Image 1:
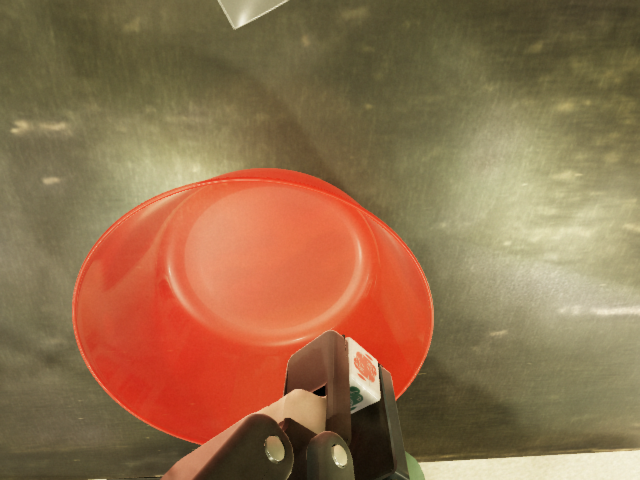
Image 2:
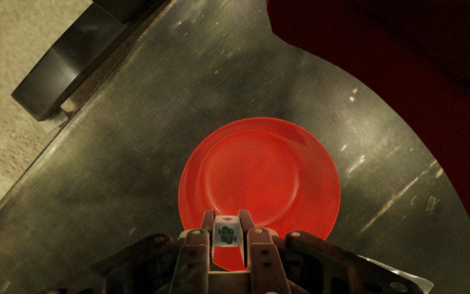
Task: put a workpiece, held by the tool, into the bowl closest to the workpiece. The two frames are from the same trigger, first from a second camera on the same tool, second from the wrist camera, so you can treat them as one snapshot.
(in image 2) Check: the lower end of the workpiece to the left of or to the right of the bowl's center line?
left

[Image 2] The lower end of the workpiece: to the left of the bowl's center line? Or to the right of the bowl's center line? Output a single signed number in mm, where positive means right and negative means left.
-27.2

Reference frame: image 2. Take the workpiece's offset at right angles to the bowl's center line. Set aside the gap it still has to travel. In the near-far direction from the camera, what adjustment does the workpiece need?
Move it nearer the camera.

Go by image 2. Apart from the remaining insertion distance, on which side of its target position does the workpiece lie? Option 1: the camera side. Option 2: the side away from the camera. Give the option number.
2

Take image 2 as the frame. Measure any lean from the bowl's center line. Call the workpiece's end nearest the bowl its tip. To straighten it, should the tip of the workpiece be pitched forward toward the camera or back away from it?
The tip should be pitched forward toward the camera.

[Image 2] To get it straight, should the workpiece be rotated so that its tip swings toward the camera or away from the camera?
Toward the camera

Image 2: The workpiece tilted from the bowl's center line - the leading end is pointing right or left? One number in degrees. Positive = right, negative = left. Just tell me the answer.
-1

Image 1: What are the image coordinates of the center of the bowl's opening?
[257, 342]

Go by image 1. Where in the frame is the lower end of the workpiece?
[345, 357]

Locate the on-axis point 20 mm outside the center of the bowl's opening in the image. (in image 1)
[251, 389]

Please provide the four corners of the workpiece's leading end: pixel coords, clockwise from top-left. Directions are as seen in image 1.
[312, 355], [349, 334], [379, 359], [342, 378]

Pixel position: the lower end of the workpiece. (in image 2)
[226, 226]

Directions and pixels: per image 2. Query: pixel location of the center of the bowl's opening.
[260, 200]

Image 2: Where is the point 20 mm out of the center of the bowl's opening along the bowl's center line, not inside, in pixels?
[264, 211]

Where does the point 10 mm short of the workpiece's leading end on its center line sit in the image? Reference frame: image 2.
[226, 231]

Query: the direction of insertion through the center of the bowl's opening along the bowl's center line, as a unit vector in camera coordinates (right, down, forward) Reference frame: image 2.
[-0.05, -0.15, 0.99]

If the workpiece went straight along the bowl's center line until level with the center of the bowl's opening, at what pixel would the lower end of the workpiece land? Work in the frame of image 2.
[226, 224]

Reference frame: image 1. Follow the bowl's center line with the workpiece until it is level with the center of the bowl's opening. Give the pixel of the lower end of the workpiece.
[344, 350]
